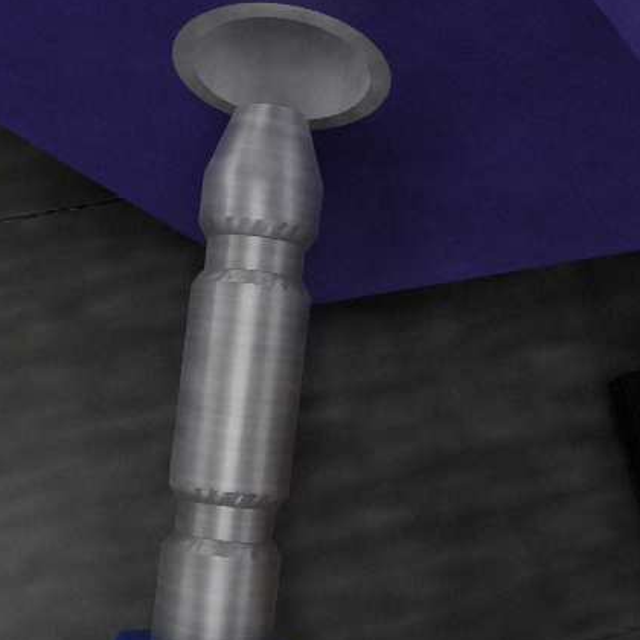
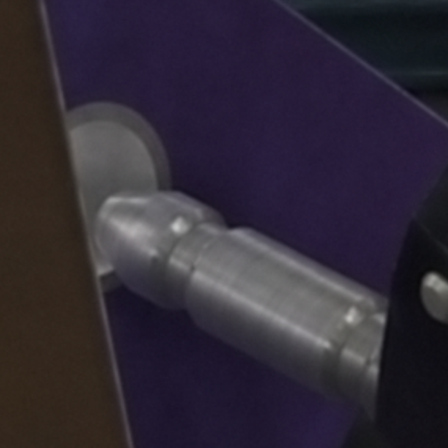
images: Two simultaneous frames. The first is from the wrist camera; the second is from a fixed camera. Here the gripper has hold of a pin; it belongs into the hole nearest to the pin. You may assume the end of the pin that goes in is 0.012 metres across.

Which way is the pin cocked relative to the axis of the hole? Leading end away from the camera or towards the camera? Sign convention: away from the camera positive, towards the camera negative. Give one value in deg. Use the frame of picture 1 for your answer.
-14
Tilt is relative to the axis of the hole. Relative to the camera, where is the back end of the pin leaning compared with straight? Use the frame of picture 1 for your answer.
Away from the camera
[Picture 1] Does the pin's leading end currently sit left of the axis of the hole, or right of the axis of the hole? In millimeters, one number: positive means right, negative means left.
-0.3
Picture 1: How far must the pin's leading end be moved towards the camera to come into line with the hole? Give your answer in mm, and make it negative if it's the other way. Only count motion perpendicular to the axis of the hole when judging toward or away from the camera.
1.9
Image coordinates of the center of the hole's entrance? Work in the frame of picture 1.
[281, 72]
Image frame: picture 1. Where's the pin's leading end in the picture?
[271, 112]
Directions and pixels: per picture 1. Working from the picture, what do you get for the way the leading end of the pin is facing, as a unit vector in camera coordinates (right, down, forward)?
[0.11, -0.99, 0.01]
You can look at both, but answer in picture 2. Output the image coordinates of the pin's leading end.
[115, 220]
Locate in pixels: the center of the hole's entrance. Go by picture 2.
[95, 198]
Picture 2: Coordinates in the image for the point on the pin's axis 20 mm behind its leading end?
[240, 286]
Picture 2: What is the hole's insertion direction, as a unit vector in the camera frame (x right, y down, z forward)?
[-0.60, -0.19, 0.77]
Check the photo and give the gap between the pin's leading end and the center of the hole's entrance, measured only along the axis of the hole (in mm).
3.4 mm
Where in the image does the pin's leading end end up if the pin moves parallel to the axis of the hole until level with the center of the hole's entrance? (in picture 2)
[96, 215]
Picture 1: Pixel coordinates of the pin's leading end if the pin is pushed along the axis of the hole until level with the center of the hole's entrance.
[276, 81]
